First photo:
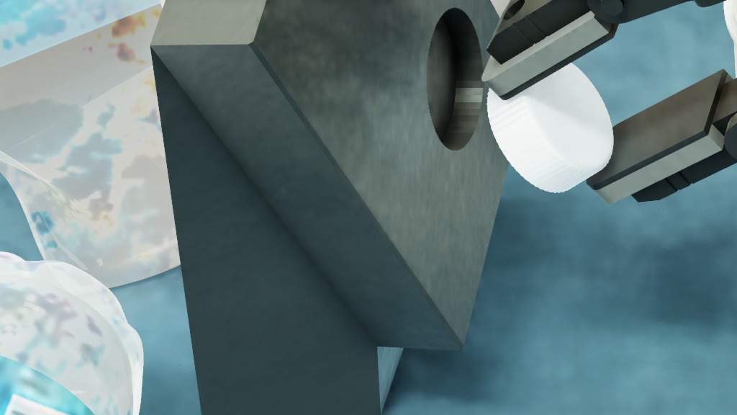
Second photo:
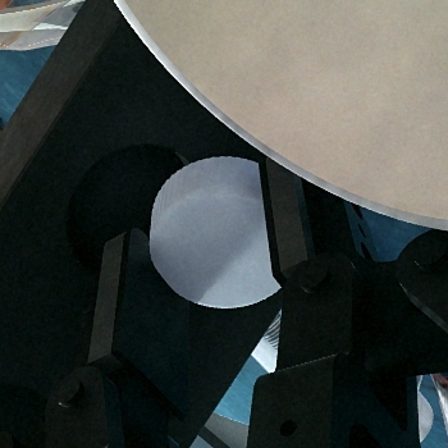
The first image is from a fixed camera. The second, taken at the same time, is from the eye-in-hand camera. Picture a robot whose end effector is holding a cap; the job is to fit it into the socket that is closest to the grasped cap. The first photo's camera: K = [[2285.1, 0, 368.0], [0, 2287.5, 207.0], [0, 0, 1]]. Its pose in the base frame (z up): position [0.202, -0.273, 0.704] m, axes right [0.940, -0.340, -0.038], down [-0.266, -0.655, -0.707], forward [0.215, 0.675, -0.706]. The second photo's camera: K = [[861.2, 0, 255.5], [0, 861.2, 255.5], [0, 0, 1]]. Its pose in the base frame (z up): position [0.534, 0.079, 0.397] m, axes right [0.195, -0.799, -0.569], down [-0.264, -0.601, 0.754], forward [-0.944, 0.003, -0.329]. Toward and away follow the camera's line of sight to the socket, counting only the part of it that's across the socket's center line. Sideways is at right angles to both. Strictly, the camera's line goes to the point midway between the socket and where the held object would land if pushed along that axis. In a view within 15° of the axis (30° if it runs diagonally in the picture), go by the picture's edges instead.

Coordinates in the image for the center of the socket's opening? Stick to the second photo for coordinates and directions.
(138, 216)
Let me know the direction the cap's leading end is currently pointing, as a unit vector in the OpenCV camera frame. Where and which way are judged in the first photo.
[-0.67, 0.41, 0.61]
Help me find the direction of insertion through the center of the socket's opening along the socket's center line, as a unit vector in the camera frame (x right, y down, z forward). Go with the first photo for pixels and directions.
[-0.90, -0.02, 0.43]
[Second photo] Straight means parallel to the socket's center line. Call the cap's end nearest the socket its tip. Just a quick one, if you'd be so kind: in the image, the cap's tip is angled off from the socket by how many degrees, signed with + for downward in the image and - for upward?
-28°
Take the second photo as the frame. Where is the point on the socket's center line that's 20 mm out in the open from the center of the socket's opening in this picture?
(175, 247)
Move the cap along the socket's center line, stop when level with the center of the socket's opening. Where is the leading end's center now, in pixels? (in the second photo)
(189, 194)
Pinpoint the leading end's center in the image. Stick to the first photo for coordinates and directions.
(533, 132)
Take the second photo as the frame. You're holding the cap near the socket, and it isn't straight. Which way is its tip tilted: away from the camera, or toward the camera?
away
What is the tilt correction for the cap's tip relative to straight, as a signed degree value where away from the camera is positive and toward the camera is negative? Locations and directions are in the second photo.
-12°
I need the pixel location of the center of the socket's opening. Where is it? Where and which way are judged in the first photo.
(455, 79)
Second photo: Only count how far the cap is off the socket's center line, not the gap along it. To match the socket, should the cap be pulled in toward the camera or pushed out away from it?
Pulled in
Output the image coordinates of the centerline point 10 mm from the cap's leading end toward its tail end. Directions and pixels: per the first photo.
(564, 113)
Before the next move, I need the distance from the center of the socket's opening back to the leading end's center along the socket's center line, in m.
0.018
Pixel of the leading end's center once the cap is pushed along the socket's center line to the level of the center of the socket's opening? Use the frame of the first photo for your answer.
(462, 131)
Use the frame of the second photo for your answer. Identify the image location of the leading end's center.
(225, 219)
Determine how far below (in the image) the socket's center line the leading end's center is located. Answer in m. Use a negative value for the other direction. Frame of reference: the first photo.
0.012
